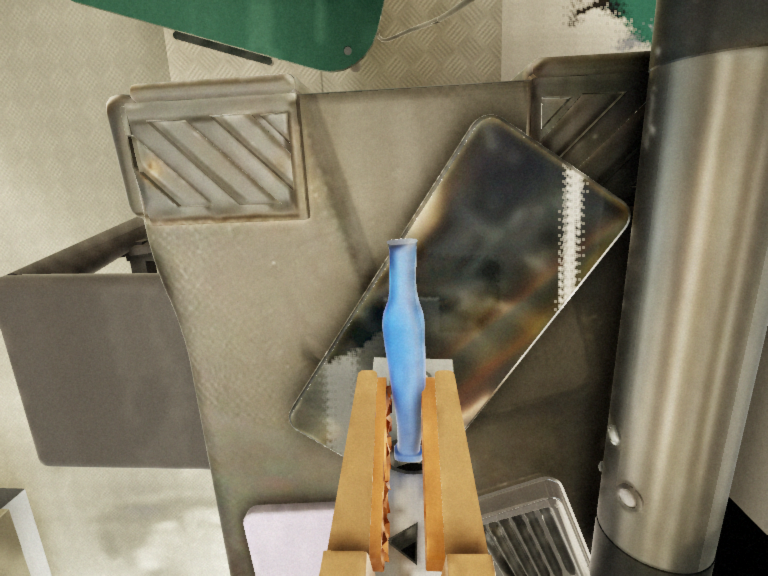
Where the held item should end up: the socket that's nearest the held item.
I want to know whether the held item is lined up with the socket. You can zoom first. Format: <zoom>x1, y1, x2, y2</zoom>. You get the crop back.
<zoom>350, 410, 450, 510</zoom>
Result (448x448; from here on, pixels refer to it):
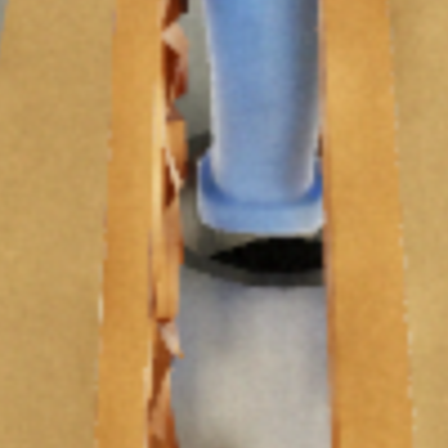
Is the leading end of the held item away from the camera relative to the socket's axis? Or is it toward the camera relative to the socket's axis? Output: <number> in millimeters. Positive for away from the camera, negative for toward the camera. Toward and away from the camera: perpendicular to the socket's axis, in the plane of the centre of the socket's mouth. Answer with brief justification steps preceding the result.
Leading end at (262, 222), socket at (265, 197)
Gap along the axis ≈ 0.4 mm
Pushed straight in, it lands at (262, 224)
Its miss has a component of 26.3 px toward the camera
Scale that way ≈ 15.21 px/mm
Offset = 26.3 / 15.21 = 1.7 mm
Answer: -1.7
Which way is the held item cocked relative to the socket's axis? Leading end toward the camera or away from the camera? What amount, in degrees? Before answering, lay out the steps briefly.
If it were straight, the held item would be seen about 18° from end-on
It's seen about 20° from end-on
Its rear end leans 20 - 18 = 2° away from the camera, so its leading end points toward the camera
Answer: 2° toward
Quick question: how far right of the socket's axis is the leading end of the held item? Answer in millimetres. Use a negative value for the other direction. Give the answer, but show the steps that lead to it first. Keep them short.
Leading end at (262, 222), socket at (265, 197)
Gap along the axis ≈ 0.4 mm
Pushed straight in, it lands at (262, 224)
Its miss has a component of 4.3 px left
Scale that way ≈ 14.87 px/mm
Offset = 4.3 / 14.87 = 0.3 mm
Answer: -0.3
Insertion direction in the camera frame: [0.07, 0.65, 0.76]
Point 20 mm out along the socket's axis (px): (258, 81)
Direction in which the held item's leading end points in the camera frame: [0.06, 0.67, 0.74]
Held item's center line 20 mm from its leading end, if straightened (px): (255, 107)
